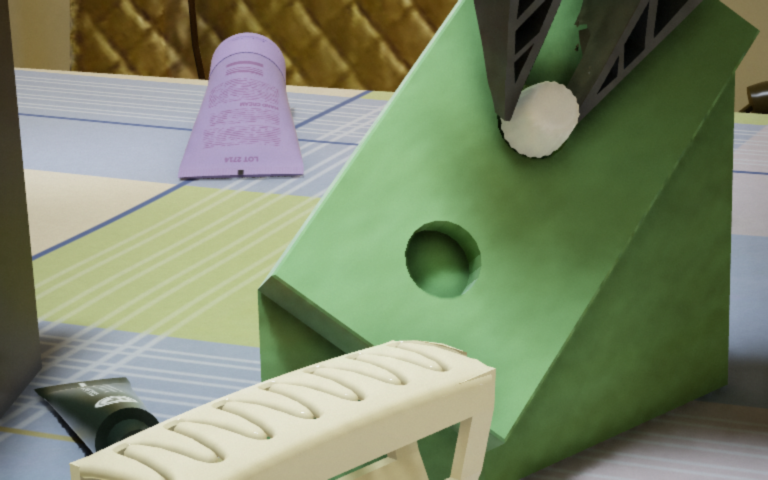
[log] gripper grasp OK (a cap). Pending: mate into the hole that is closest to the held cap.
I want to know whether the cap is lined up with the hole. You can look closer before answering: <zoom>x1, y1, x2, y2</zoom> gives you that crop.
<zoom>450, 50, 600, 200</zoom>
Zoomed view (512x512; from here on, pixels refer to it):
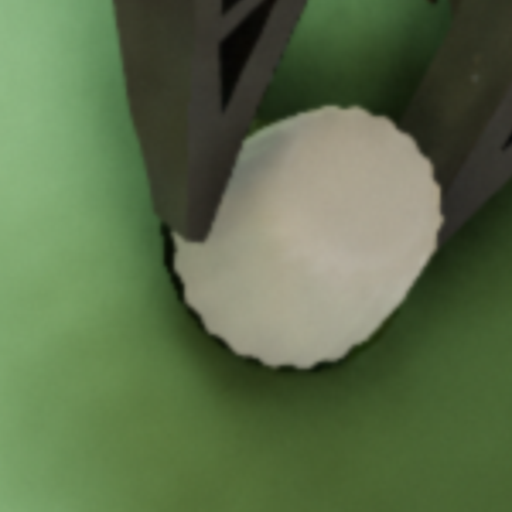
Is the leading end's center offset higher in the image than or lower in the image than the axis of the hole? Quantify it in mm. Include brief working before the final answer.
Leading end at (283, 255), hole at (286, 245)
Gap along the axis ≈ 2.1 mm
Pushed straight in, it lands at (272, 264)
Its miss has a component of 20.7 px down in the image
Scale that way ≈ 14.45 px/mm
Offset = 20.7 / 14.45 = 1.4 mm
Answer: Lower, 1.4 mm
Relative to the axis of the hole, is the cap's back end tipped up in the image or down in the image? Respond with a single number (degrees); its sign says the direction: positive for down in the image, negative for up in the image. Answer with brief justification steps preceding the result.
Leading end at (283, 255)
10 mm back along its center line: (336, 211)
If it were straight, that would be at (336, 208)
The difference has a component of 2.2 px down in the image
At about 14.79 px/mm, that's 2.2 / 14.79 = 0.1 mm
Its back end leans asin(0.1 / 10) = 1° that way, so its leading end points up in the image
Answer: 1
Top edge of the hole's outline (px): (284, 119)
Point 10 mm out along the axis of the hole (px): (339, 198)
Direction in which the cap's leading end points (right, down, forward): [-0.28, 0.23, 0.93]
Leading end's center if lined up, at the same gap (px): (297, 235)
